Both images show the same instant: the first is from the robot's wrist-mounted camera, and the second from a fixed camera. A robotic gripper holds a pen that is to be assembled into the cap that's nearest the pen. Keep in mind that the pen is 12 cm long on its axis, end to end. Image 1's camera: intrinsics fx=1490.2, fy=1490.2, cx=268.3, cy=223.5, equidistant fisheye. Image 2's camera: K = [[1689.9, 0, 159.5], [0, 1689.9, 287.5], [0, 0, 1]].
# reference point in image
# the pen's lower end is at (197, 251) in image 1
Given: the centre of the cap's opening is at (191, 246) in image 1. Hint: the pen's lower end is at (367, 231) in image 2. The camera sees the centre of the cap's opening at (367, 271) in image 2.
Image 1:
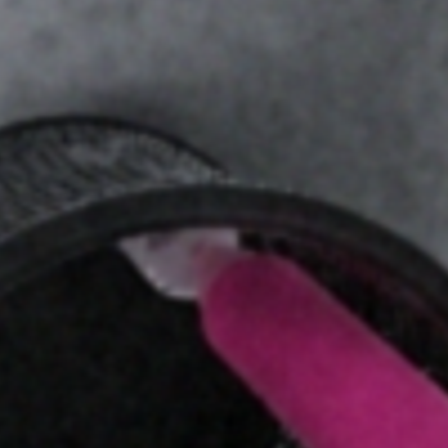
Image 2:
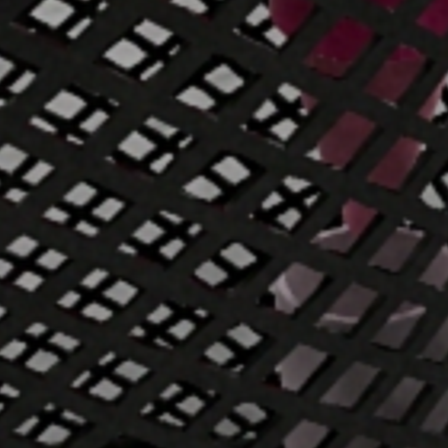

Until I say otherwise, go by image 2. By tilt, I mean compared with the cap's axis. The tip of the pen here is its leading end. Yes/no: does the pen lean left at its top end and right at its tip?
no
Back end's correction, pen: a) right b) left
b
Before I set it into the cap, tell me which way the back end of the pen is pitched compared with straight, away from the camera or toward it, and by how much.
Toward the camera by 10°
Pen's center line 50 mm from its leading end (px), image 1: (340, 390)
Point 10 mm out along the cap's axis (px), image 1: (207, 261)
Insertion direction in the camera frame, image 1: [-0.27, -0.19, 0.94]
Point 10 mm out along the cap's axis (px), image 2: (363, 169)
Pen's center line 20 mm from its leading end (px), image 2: (370, 35)
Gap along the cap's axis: 4 mm
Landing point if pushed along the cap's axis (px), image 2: (368, 270)
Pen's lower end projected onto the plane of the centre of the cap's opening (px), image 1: (191, 245)
